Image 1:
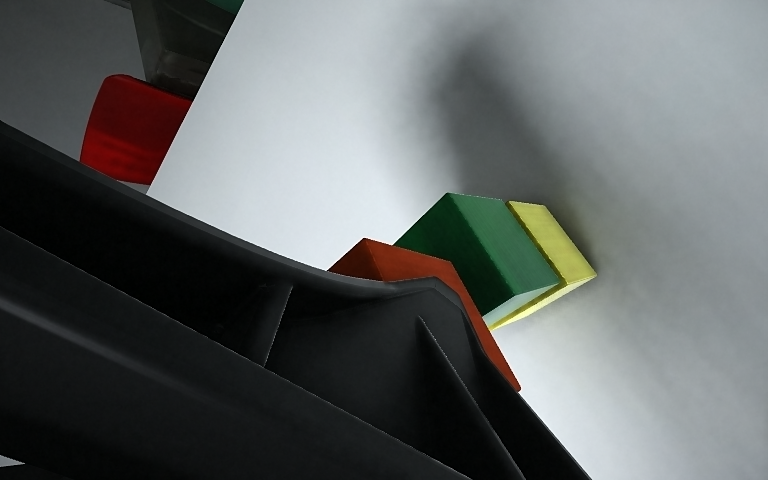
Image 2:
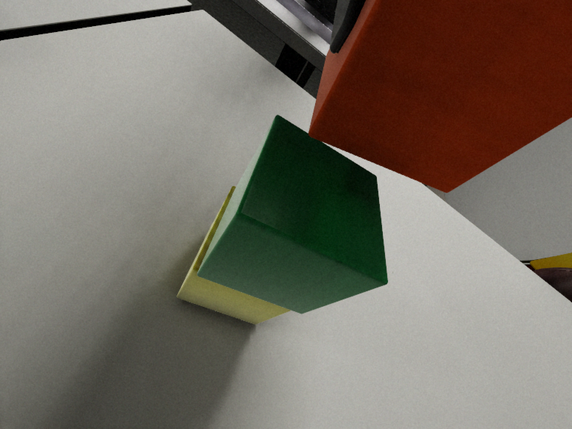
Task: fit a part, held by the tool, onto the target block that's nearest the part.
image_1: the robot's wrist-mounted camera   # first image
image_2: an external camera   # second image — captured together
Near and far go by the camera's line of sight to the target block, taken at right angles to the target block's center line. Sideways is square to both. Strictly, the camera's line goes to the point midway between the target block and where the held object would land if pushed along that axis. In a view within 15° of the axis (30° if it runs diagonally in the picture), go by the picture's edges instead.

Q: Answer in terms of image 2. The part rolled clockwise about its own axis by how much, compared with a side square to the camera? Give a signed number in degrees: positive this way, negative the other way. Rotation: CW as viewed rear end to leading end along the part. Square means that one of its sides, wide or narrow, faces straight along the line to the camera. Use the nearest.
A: -23
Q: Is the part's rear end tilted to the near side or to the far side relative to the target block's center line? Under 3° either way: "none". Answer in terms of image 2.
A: near side
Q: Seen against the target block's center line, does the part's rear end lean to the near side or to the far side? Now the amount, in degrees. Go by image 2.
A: 11° to the near side
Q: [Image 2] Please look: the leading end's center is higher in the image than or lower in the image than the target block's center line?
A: higher
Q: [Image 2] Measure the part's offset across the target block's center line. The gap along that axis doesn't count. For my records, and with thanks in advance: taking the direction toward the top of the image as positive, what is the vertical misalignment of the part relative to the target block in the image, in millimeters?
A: +5 mm
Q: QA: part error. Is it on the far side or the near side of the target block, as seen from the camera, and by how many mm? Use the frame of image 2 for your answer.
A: Far side, 29 mm
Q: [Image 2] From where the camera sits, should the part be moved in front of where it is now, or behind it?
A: in front
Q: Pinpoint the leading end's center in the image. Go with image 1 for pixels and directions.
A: (430, 352)
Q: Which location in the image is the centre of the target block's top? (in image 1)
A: (436, 273)
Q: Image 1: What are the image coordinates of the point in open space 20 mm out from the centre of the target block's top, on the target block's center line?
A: (406, 277)
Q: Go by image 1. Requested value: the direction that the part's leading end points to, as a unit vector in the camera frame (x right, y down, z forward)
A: [0.63, 0.18, 0.76]
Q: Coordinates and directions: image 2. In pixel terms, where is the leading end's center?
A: (379, 118)
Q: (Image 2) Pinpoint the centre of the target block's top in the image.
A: (327, 189)
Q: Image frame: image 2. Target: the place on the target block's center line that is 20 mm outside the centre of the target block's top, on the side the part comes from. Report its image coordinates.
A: (371, 147)
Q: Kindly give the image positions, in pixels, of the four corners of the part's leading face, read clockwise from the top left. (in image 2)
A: (325, 56), (428, 106), (447, 195), (306, 137)
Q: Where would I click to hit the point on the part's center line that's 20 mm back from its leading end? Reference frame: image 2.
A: (423, 64)
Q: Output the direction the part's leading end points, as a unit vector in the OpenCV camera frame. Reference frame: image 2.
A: [-0.30, 0.46, 0.83]
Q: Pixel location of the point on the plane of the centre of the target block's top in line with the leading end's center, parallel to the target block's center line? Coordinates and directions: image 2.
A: (347, 152)
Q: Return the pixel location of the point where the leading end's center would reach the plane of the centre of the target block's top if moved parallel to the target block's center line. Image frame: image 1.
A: (456, 341)
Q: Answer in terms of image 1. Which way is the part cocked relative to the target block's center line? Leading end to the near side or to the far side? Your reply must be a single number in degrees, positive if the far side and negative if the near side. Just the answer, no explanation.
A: 7
